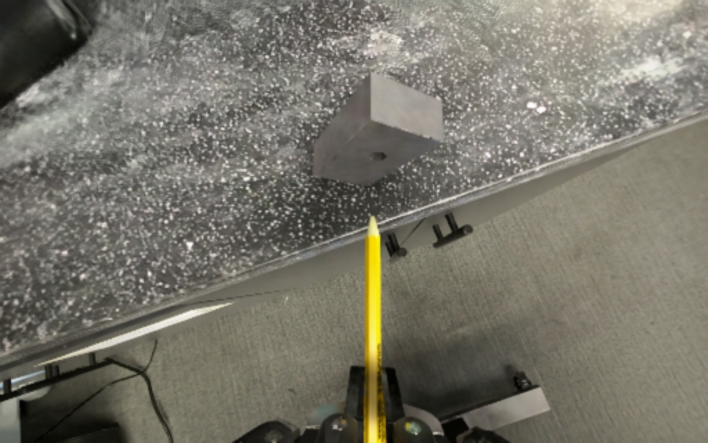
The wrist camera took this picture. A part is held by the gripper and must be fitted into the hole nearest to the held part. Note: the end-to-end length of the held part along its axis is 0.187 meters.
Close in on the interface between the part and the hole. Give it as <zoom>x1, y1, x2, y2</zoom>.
<zoom>260, 140, 460, 340</zoom>
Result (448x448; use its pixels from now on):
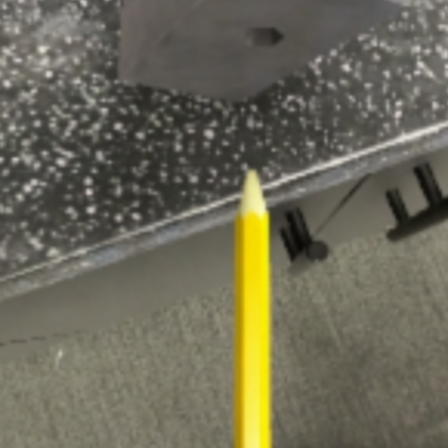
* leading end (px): [251, 169]
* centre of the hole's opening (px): [261, 37]
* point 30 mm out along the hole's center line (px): [262, 163]
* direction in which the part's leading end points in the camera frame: [0.01, -0.99, 0.16]
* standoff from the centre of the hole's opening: 31 mm
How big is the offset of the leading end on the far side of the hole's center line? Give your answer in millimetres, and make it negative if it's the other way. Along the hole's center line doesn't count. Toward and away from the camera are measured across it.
+4
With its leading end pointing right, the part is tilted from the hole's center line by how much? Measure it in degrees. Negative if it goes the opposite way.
0
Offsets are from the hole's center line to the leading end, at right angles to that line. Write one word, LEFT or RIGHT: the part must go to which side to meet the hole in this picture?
RIGHT
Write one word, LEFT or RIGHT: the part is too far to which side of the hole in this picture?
LEFT
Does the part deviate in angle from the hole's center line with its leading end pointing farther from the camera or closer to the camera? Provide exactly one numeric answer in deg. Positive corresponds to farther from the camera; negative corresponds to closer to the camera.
-2
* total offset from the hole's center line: 5 mm
